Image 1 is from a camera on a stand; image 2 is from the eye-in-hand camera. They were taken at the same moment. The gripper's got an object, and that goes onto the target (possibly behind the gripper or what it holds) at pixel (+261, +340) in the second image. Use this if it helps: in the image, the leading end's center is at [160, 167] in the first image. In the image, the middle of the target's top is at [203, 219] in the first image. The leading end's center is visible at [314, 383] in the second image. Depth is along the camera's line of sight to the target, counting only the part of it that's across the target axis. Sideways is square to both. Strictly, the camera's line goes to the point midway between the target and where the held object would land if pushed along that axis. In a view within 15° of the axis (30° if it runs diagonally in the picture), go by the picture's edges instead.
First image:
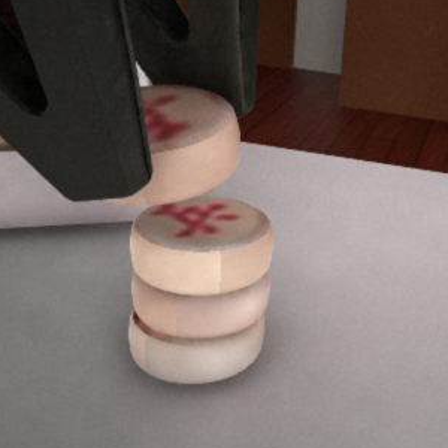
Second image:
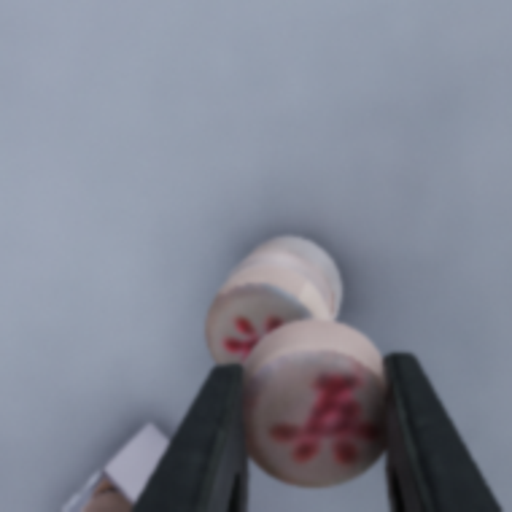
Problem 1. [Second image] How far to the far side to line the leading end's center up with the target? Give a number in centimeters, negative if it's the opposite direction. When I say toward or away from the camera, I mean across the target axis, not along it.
+0.7

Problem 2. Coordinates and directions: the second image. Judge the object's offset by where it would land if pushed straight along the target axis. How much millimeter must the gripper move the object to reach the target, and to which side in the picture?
12 mm to the left

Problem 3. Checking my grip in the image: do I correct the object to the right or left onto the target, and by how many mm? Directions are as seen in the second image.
Left, 12 mm

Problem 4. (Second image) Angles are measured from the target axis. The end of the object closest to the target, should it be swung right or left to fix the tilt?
It should be swung right.

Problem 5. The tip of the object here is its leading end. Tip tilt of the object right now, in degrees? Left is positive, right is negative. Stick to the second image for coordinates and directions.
+11°

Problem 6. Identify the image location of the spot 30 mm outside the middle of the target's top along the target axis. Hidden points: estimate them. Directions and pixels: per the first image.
[205, 65]

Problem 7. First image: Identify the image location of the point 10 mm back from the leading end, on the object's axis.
[151, 113]

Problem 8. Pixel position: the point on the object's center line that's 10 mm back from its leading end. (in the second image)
[315, 423]

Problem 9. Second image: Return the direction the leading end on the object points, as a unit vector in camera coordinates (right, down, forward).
[0.00, -0.18, 0.98]

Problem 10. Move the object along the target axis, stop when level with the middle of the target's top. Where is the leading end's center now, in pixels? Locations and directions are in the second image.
[328, 336]

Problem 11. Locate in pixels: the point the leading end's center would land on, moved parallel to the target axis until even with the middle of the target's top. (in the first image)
[161, 249]

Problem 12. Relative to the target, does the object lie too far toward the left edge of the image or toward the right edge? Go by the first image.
It lies too far toward the left edge.
